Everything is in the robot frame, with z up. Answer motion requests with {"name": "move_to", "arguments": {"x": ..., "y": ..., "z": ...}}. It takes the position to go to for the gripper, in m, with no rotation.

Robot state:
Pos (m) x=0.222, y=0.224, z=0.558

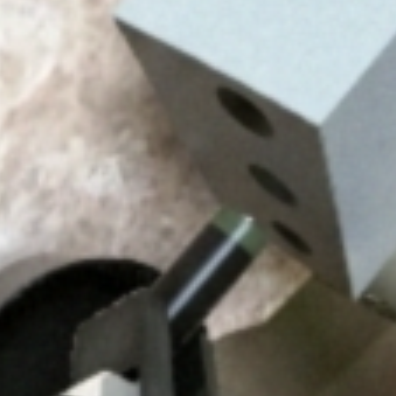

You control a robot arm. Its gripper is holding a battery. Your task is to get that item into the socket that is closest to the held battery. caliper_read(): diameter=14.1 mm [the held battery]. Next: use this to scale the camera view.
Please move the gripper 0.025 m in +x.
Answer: {"name": "move_to", "arguments": {"x": 0.247, "y": 0.224, "z": 0.558}}
